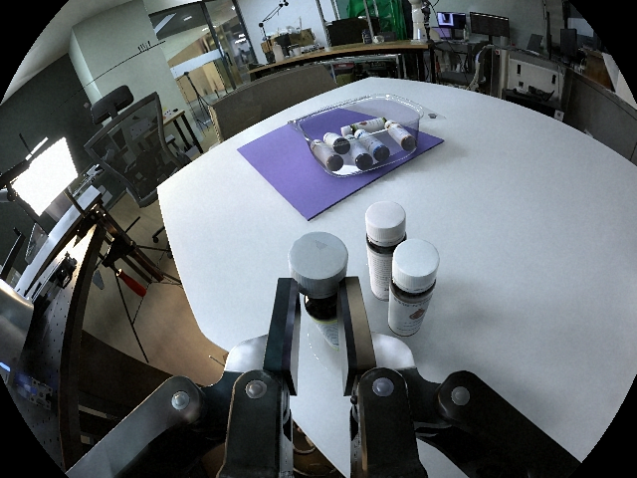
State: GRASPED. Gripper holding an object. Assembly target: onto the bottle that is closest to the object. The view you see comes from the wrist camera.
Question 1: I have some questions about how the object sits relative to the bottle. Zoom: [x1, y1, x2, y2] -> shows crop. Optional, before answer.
[260, 220, 380, 340]
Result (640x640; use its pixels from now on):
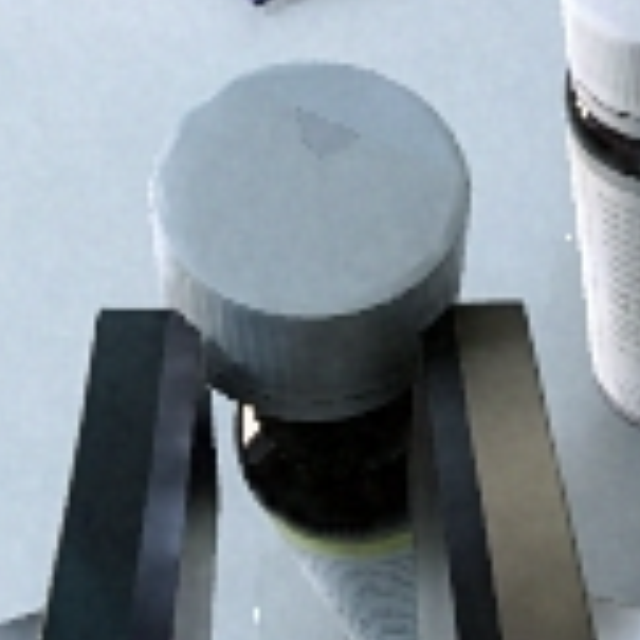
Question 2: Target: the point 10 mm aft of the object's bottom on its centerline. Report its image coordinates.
(310, 211)
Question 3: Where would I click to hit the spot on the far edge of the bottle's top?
(303, 296)
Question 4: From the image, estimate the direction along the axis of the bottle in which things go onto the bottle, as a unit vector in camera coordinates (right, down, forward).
[0.23, 0.65, 0.72]
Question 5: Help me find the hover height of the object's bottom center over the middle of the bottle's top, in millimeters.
16.5 mm
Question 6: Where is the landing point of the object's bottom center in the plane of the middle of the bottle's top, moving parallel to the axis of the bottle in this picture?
(356, 397)
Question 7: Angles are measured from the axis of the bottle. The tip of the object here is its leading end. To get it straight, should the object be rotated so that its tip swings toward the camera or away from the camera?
Toward the camera
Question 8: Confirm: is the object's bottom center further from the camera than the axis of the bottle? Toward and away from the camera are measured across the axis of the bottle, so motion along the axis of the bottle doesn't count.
no
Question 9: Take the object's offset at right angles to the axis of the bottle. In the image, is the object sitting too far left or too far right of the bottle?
Right
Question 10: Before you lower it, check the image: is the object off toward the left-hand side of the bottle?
No
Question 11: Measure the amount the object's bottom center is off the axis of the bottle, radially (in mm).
3.7 mm
